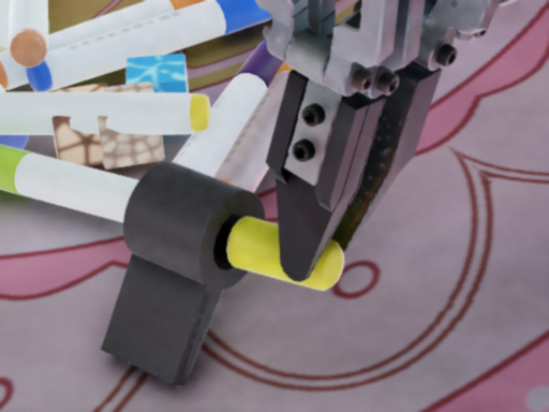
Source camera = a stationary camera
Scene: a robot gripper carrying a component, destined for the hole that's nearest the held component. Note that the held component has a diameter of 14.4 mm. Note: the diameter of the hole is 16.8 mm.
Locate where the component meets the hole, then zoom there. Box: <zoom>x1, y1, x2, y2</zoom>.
<zoom>90, 120, 330, 360</zoom>
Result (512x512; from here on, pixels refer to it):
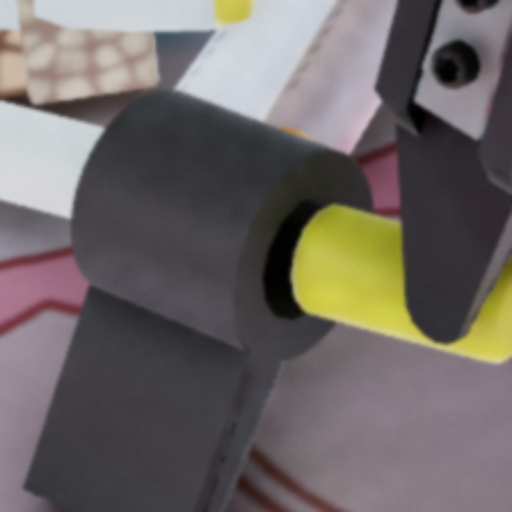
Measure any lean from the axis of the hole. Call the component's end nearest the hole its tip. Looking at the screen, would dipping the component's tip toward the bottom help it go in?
No
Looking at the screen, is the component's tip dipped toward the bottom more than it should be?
Yes
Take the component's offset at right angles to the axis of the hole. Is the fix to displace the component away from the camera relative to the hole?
Yes
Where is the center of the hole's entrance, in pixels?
(305, 257)
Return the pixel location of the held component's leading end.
(325, 259)
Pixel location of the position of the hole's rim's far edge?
(339, 271)
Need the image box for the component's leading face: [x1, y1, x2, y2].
[290, 204, 359, 314]
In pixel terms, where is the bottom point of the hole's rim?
(280, 319)
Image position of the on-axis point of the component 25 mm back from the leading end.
(490, 305)
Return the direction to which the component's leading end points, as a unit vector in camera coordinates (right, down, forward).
[-0.81, -0.21, 0.55]
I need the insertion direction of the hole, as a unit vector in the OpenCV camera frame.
[-0.78, -0.30, 0.55]
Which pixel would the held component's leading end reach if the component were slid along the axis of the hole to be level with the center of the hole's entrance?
(289, 245)
